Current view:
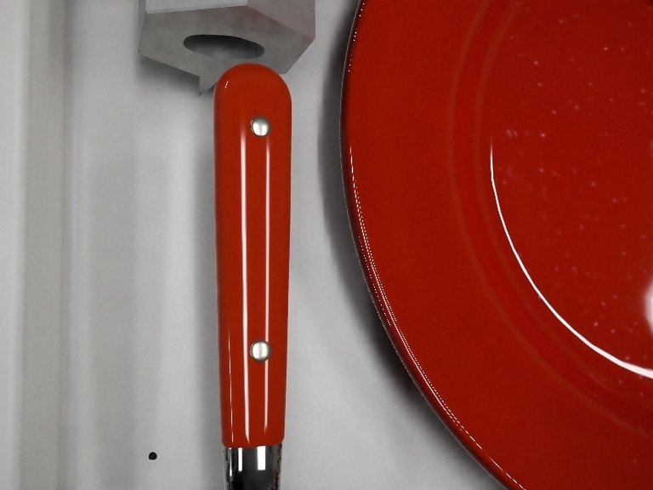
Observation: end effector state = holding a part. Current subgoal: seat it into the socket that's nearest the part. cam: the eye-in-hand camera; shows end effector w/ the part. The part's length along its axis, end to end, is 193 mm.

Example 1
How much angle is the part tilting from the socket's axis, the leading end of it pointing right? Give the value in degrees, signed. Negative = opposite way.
0
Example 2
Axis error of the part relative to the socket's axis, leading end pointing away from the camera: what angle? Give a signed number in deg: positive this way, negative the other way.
1
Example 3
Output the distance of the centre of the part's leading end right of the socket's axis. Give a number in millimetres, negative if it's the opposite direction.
6.9
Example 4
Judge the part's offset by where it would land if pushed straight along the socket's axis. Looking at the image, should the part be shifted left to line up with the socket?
Yes
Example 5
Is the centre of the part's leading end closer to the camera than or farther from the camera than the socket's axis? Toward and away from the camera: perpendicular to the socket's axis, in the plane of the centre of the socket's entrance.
closer
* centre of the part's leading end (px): x=252, y=64
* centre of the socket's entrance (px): x=224, y=47
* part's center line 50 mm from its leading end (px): x=252, y=274
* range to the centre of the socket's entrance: 16.2 cm
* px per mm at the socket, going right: 4.1
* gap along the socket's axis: 7.3 mm
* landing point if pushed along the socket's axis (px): x=253, y=35
